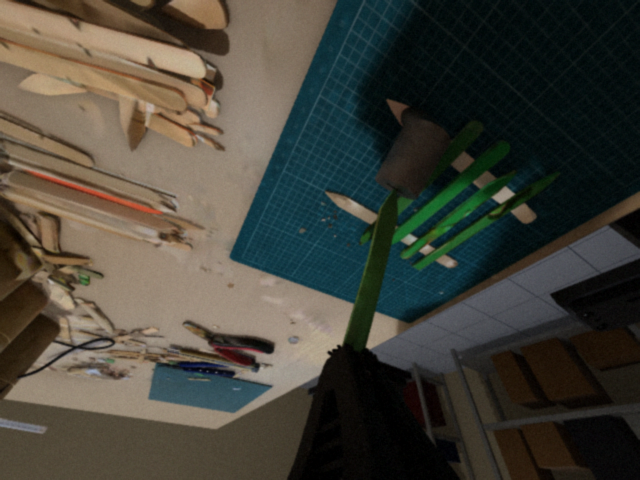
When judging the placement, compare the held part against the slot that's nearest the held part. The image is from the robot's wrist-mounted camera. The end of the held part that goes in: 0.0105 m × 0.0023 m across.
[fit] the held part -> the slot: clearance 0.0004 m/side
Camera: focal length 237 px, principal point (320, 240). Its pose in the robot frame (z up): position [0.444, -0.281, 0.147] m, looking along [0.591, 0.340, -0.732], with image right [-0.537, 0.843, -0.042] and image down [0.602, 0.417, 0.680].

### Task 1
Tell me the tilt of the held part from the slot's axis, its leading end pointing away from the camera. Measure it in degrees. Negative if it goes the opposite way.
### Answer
24
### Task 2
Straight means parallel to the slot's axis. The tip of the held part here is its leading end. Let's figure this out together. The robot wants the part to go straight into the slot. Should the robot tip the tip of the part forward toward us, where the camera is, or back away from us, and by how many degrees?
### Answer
Forward toward us, 24 degrees.
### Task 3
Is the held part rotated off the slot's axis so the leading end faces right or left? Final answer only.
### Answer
Left
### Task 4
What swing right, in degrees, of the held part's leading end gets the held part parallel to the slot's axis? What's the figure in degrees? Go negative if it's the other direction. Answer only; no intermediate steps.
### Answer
12
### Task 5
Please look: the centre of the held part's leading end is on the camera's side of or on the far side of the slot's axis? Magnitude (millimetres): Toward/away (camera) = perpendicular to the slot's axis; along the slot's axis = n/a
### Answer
Can't tell exactly from this view: probably between 7.0 mm to the camera's side and 3.0 mm to the far side. A closer look or another angle would help.
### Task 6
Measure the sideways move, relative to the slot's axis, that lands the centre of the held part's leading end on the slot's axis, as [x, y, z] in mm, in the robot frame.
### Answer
[0.3, 0.4, -0.5]
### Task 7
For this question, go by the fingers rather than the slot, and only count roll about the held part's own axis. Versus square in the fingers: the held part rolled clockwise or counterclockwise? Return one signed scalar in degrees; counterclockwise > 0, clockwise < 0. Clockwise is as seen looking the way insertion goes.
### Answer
2
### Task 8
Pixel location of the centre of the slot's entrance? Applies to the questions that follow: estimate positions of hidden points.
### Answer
(395, 188)
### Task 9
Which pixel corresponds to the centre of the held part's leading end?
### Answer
(394, 189)
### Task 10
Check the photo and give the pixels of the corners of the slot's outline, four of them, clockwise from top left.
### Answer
(385, 183), (388, 183), (404, 194), (401, 193)
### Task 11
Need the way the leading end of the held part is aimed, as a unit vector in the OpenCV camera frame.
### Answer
[0.32, -0.89, 0.32]
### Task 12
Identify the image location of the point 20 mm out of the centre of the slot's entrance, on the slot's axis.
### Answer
(375, 222)
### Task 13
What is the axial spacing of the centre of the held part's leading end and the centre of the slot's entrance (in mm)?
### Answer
0.8 mm
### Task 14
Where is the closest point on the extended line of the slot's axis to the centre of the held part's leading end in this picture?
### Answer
(394, 190)
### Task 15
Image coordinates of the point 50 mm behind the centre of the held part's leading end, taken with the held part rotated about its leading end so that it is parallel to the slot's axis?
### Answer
(347, 272)
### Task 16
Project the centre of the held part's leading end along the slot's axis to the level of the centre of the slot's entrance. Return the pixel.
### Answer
(395, 188)
